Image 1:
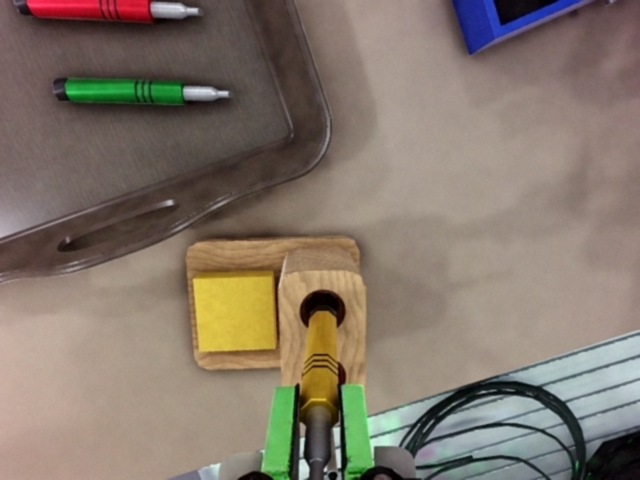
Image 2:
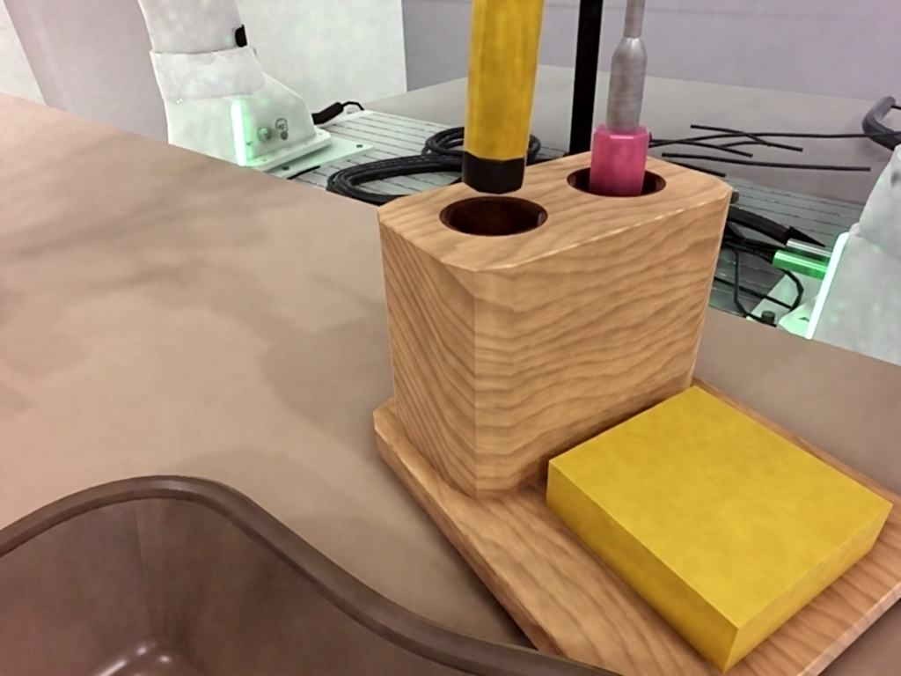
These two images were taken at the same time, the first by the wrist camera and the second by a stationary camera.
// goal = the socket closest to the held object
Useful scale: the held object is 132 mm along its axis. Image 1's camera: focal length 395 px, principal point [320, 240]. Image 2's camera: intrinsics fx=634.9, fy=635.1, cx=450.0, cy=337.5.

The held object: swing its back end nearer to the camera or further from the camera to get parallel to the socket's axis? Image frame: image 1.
Nearer
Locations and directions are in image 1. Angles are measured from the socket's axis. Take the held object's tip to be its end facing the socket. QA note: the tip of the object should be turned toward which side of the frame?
Left
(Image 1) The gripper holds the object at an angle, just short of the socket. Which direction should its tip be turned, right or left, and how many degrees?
Left, 4.1 degrees
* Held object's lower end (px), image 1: [323, 316]
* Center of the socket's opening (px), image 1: [322, 311]
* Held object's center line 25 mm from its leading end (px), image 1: [322, 340]
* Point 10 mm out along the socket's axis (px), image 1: [323, 319]
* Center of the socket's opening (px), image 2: [493, 214]
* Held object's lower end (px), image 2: [492, 184]
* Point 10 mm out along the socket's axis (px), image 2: [493, 171]
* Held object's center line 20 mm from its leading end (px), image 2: [501, 88]
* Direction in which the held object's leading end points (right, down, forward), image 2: [-0.05, 0.83, 0.56]
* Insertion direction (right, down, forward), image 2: [0.03, 0.84, 0.54]
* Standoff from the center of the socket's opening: 7 mm
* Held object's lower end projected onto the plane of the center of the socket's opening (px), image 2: [492, 214]
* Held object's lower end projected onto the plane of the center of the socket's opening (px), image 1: [322, 311]
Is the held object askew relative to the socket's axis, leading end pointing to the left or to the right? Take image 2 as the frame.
Left
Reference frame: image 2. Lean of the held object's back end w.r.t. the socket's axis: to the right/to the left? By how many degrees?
Right, 4.7°
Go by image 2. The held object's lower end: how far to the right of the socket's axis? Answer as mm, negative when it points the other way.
0
